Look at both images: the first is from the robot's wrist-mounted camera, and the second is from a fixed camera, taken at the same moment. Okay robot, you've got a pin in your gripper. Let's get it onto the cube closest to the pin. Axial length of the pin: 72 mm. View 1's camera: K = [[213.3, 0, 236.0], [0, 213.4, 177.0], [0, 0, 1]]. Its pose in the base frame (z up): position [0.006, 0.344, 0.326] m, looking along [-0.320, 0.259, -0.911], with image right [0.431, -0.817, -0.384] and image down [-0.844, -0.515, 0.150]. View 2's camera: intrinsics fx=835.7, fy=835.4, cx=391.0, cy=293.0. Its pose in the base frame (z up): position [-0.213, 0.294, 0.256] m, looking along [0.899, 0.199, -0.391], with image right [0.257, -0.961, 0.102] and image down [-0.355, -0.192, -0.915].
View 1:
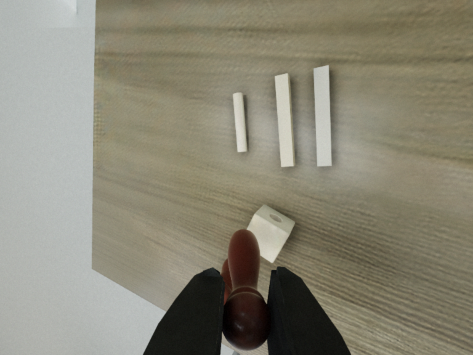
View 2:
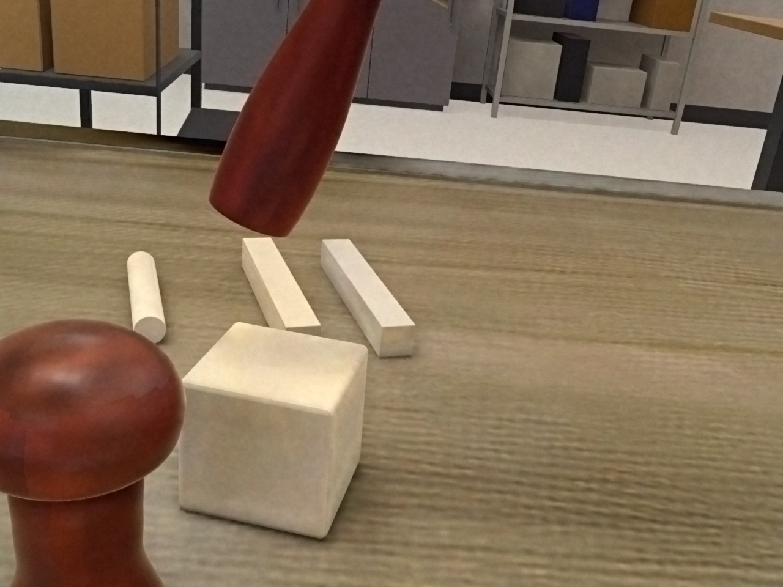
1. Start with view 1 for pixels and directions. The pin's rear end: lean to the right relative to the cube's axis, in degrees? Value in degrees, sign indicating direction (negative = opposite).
21.5

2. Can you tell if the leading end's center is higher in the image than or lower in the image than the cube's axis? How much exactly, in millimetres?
9.0 mm higher

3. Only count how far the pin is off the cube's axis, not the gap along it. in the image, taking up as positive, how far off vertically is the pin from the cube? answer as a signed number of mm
+9.0 mm

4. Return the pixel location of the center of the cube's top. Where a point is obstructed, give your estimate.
(263, 239)

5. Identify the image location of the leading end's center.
(243, 241)

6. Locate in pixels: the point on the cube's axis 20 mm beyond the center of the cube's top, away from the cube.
(255, 251)

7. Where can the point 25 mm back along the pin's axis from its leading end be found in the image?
(244, 261)

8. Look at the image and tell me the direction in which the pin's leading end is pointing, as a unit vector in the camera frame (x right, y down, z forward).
[0.02, -0.14, 0.99]

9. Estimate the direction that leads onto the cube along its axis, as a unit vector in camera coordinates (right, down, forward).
[0.38, -0.15, 0.91]

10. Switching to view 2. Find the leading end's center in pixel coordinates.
(248, 218)

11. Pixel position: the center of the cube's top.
(279, 360)

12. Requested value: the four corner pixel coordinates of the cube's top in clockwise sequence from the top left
(235, 318), (369, 343), (333, 411), (176, 379)

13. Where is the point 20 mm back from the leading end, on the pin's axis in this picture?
(292, 123)

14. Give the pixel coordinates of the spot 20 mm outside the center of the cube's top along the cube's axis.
(284, 266)

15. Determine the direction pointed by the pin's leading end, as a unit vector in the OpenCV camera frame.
[-0.45, 0.86, 0.26]

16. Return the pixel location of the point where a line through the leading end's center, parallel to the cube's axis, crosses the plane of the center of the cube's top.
(244, 340)

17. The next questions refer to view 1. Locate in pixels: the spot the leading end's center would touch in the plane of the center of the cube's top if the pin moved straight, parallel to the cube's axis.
(255, 226)

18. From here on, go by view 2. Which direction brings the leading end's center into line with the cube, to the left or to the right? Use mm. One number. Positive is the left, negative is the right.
-7.2

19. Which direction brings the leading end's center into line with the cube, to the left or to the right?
Right
